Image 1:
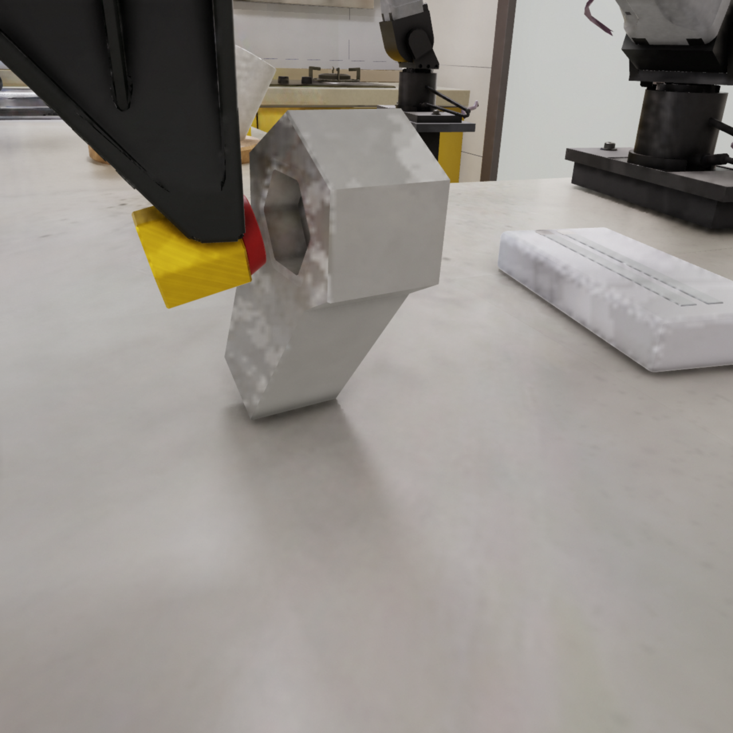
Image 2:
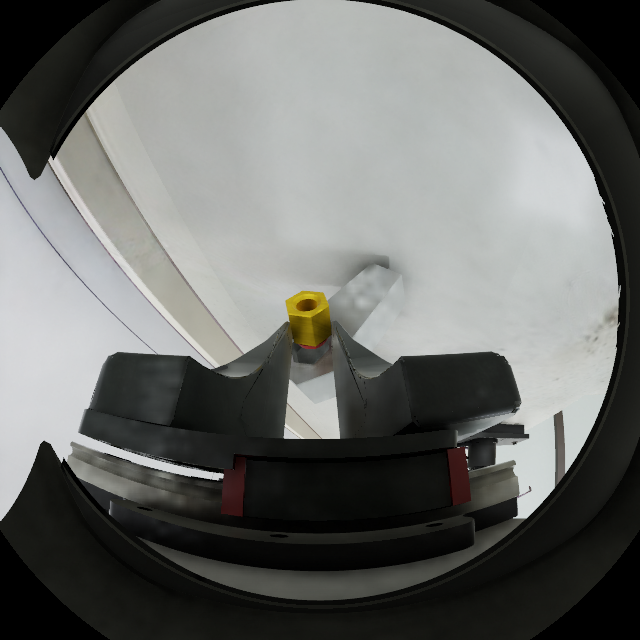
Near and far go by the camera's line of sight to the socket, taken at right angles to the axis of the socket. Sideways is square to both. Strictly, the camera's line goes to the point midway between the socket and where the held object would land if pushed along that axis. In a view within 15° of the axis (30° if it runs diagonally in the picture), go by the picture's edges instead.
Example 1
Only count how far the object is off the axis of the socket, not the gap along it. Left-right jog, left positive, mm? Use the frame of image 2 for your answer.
4.2 mm
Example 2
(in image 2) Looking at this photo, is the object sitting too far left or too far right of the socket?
It's sitting too far right.
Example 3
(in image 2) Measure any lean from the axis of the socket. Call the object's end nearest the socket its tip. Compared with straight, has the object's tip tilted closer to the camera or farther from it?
Closer to the camera.
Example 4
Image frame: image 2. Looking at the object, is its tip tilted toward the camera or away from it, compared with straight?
toward
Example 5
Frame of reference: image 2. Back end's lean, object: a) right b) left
a
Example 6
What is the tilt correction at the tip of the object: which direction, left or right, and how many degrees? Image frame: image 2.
Right, 17°
